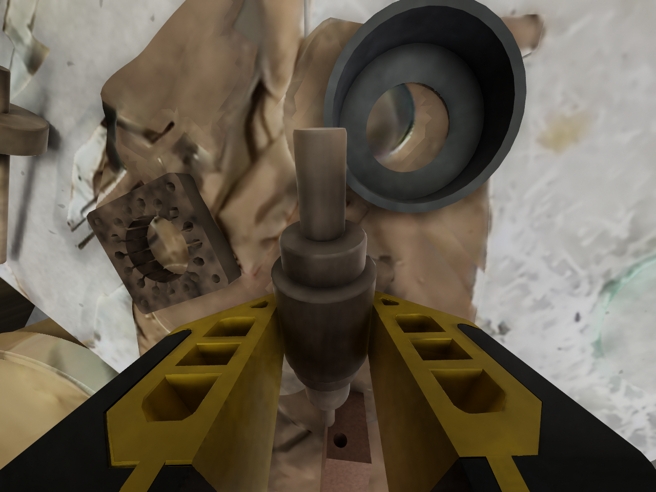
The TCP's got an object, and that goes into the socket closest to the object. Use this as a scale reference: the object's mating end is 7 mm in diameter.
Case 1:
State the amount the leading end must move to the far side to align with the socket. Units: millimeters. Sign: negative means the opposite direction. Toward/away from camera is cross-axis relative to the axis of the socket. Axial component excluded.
-4
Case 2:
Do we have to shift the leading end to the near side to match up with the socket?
Yes
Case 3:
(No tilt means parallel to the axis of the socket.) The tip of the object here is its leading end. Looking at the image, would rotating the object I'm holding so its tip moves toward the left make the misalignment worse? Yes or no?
No
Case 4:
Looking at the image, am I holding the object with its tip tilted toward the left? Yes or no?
No
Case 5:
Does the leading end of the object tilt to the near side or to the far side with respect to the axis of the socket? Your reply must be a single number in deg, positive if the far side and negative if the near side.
15.3
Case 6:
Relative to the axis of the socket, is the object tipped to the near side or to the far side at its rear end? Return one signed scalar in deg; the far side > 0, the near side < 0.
-15.3
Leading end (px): (328, 419)
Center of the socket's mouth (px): (340, 439)
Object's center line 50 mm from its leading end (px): (327, 364)
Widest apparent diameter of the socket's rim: 16 px
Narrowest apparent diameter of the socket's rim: 13 px
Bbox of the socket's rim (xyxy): [333, 432, 347, 447]
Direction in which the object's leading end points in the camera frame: [0.02, 0.87, 0.49]
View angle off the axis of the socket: 35.9°
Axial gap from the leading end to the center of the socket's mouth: 7 mm
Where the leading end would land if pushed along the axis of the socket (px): (327, 429)
